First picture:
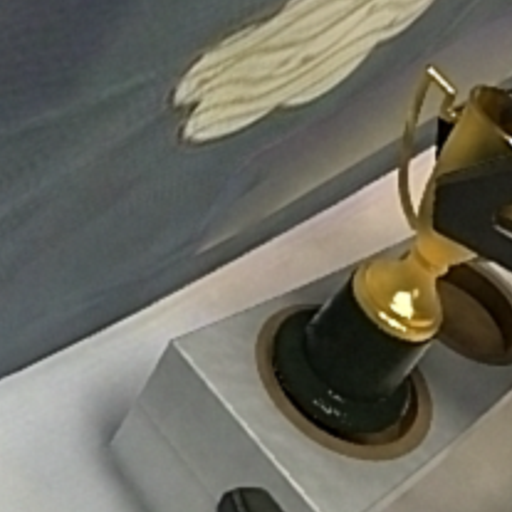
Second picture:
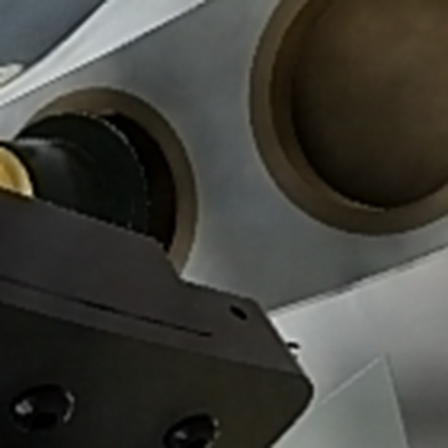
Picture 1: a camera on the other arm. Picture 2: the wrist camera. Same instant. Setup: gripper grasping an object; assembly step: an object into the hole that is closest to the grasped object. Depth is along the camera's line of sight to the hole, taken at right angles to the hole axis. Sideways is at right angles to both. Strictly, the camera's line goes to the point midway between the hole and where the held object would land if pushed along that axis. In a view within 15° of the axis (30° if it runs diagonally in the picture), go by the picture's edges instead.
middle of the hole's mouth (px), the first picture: [347, 377]
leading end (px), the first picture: [341, 369]
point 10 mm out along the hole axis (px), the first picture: [362, 356]
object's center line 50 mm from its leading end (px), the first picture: [431, 255]
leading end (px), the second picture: [65, 207]
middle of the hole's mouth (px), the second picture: [86, 211]
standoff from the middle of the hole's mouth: 3.4 mm
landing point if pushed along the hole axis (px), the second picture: [73, 208]
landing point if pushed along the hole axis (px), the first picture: [336, 376]
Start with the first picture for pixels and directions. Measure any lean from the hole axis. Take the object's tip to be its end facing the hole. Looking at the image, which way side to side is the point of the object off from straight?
Left
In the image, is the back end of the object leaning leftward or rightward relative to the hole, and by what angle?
Rightward, 2°
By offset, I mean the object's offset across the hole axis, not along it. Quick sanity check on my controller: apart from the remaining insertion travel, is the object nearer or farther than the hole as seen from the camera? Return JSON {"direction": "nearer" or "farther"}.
{"direction": "nearer"}
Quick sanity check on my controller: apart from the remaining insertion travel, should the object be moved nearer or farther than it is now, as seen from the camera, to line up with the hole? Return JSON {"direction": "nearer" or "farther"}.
{"direction": "farther"}
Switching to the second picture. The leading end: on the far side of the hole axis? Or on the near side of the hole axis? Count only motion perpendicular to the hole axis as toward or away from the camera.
far side
